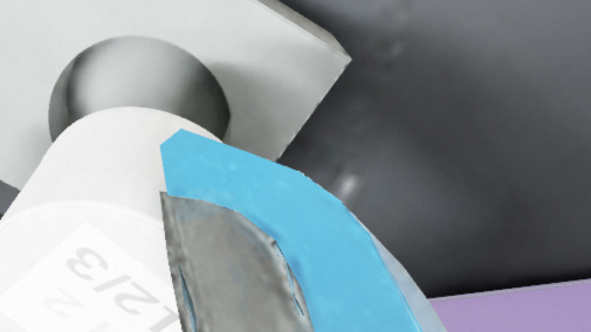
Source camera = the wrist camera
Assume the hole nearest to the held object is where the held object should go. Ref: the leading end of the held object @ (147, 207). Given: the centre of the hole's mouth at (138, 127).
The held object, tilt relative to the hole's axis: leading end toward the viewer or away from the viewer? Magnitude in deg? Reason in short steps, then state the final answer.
If it were straight, the held object would be seen about 30° from end-on
It's seen about 38° from end-on
Its tail end leans 38 - 30 = 8° away from the viewer, so its leading end points toward the viewer
Answer: 8 degrees toward

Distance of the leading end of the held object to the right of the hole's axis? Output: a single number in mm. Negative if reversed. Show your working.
Leading end at (147, 207), hole at (138, 127)
Gap along the axis ≈ 32.4 mm
Pushed straight in, it lands at (165, 140)
Its miss has a component of 29.6 px to the right
Scale that way ≈ 4.24 px/mm
Offset = 29.6 / 4.24 = 7.0 mm
Answer: 7.0

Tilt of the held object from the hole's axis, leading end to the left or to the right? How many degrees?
4 degrees right
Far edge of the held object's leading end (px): (120, 282)
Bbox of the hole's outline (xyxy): [48, 35, 231, 208]
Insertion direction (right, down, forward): [0.09, -0.40, 0.91]
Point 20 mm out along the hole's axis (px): (124, 163)
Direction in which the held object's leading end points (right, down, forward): [0.19, -0.50, 0.85]
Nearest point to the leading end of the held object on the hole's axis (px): (112, 191)
